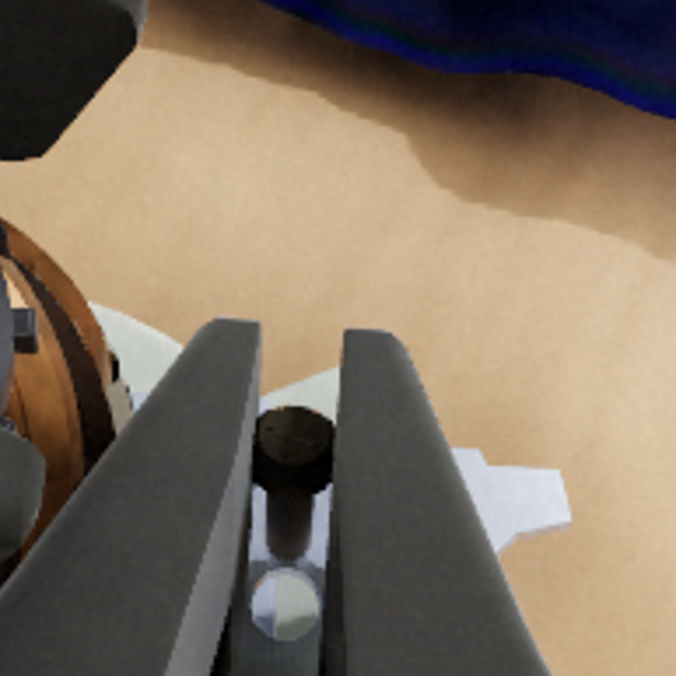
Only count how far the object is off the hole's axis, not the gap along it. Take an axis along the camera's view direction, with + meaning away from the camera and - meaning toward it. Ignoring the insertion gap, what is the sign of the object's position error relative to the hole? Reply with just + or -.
+

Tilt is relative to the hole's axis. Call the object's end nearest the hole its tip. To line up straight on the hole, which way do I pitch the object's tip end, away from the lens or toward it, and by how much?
Away from the lens, 16°

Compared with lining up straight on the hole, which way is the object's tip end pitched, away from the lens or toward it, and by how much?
Toward the lens, 16°

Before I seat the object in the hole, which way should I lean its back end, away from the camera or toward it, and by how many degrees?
Toward the camera, by 16 degrees.
